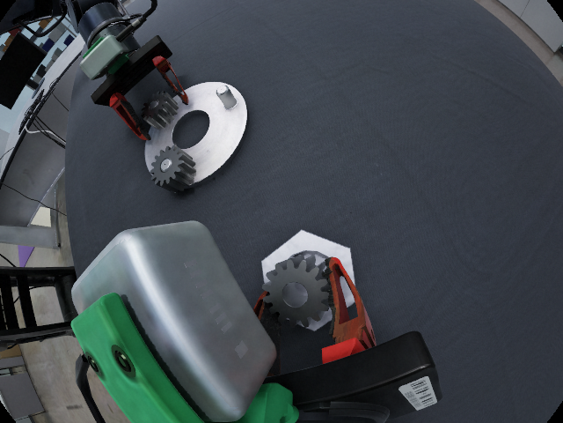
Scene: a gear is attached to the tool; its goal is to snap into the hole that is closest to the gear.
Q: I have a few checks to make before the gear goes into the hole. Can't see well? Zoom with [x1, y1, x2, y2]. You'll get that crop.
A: [230, 220, 340, 330]
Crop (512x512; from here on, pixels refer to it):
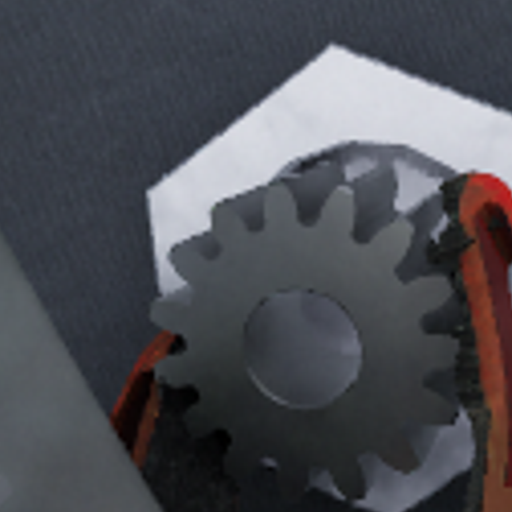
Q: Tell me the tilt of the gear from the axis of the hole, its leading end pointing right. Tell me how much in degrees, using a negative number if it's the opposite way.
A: 9
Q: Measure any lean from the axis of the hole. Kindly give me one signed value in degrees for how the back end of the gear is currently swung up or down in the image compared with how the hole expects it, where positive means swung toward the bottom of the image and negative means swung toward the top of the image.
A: +7°
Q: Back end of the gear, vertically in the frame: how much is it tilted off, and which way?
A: 7°, down
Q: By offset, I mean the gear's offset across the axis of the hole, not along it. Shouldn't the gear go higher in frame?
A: Yes
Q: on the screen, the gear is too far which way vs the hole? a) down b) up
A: a
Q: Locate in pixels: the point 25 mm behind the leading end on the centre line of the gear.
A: [301, 349]
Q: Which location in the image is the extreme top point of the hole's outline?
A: [363, 139]
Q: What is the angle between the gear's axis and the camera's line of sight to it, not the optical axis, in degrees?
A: 20°
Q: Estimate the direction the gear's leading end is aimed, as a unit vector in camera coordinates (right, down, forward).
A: [0.34, 0.07, 0.94]
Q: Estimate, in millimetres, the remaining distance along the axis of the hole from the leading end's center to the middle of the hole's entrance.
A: Unclear when looking along the axis: probably 0 to 11 mm. A look from the side would settle it.
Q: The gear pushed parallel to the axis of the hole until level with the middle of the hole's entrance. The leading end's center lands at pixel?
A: [354, 300]
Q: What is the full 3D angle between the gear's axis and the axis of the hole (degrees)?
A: 11°
